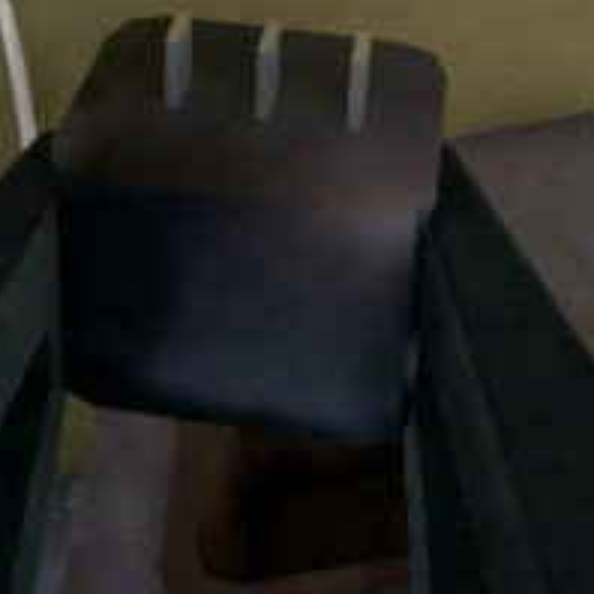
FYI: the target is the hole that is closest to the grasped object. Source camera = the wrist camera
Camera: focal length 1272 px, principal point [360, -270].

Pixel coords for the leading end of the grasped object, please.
[253, 317]

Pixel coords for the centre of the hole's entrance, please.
[357, 451]

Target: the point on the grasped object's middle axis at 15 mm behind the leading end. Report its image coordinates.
[257, 170]

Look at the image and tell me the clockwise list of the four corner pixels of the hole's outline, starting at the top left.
[213, 384], [498, 332], [532, 533], [189, 593]

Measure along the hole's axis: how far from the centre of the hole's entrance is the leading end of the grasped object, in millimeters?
27.3 mm

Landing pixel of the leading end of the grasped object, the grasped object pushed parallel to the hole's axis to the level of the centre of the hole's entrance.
[322, 562]

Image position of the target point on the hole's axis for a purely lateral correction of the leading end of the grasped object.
[297, 221]

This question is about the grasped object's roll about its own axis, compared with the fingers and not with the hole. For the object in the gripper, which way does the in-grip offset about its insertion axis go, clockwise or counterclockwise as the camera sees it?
clockwise

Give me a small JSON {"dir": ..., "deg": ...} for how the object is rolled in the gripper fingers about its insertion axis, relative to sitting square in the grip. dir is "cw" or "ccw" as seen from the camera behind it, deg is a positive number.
{"dir": "cw", "deg": 9}

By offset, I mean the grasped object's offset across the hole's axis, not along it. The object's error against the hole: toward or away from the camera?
Toward

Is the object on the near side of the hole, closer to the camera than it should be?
Yes

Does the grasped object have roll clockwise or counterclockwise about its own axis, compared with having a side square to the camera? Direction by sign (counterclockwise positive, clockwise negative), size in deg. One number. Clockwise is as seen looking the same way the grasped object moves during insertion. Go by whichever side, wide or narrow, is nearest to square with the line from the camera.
-10

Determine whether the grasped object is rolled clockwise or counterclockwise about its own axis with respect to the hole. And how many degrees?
8° clockwise

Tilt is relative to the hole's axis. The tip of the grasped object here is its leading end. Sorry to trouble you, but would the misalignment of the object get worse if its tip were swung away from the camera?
Yes

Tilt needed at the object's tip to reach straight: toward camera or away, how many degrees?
Toward, 7°

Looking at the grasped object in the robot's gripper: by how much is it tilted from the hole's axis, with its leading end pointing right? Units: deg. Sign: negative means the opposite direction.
-13

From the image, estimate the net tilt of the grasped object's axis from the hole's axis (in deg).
15
